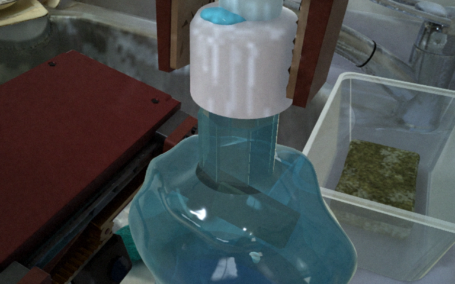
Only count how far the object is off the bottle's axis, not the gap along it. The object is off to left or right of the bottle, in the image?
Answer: Right
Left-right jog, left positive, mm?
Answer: 1 mm
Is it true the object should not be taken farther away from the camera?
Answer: Yes
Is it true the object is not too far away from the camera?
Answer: No
